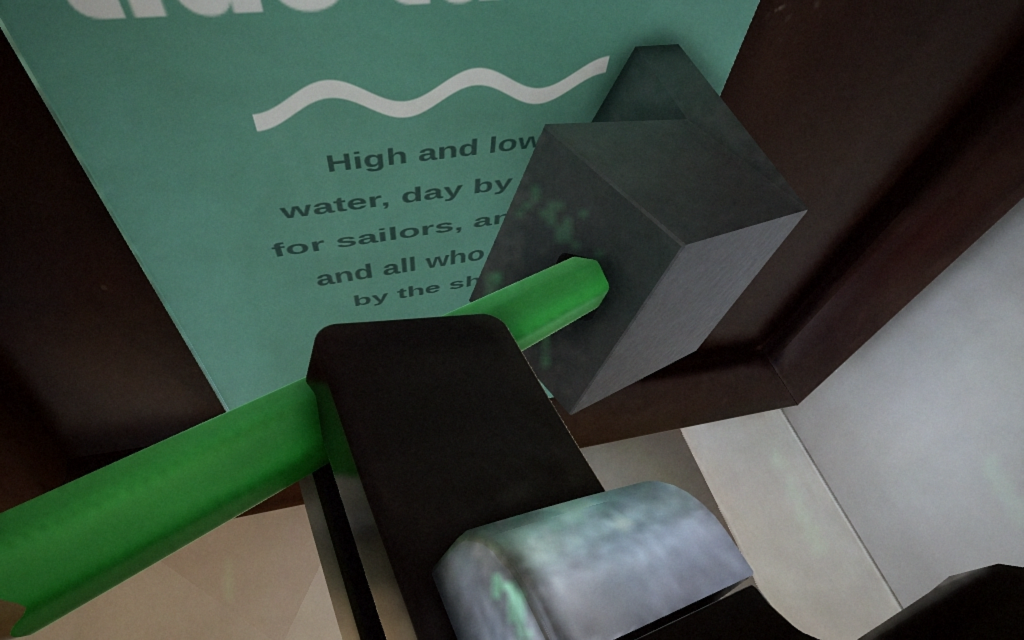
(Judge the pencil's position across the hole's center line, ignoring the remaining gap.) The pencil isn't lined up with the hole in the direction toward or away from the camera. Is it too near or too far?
Too near
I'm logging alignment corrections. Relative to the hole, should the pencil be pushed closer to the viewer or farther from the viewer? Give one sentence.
It should be pushed farther from the viewer.
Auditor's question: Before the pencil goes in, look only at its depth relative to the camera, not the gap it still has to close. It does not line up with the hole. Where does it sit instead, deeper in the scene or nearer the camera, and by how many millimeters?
Nearer the camera, 7 mm
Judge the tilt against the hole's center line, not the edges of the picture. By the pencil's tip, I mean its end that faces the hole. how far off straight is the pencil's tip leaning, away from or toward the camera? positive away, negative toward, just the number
+4°
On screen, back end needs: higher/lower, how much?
Higher, 6°
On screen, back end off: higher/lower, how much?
Lower, 6°
